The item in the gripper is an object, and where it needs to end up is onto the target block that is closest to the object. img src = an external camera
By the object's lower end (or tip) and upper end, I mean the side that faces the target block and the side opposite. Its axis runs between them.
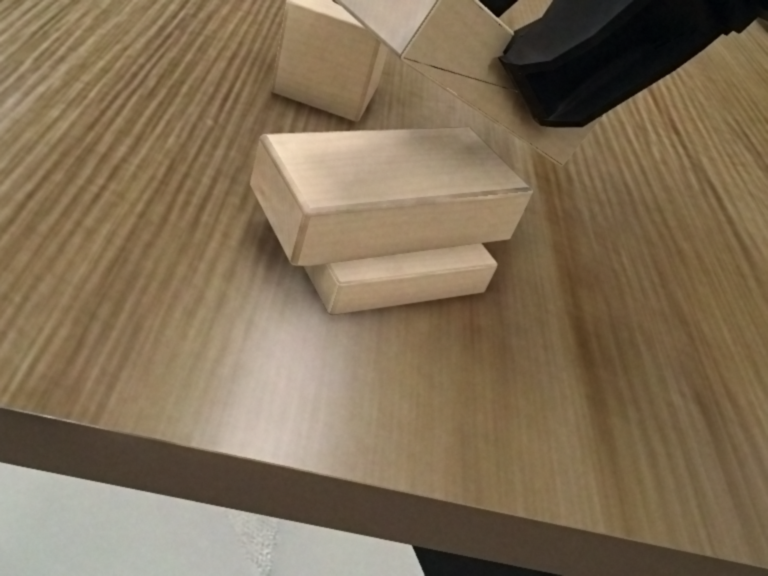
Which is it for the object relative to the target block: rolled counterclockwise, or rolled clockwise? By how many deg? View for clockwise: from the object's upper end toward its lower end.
1° counterclockwise

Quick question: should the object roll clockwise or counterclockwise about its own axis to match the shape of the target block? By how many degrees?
1° clockwise

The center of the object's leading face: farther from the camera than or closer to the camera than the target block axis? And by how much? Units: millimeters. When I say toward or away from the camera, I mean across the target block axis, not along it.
2 mm farther

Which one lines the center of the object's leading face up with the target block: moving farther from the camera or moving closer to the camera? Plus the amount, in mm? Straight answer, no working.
2 mm closer

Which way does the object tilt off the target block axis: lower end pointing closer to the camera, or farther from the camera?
closer

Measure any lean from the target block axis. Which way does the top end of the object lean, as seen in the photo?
Right

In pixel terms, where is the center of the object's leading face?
(453, 88)

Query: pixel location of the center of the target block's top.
(401, 162)

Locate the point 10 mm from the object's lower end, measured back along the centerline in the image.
(482, 49)

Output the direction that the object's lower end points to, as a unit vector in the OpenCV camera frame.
[-0.59, 0.75, 0.32]

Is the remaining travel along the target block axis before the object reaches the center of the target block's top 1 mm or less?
no

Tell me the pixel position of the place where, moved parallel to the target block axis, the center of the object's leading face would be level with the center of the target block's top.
(425, 166)
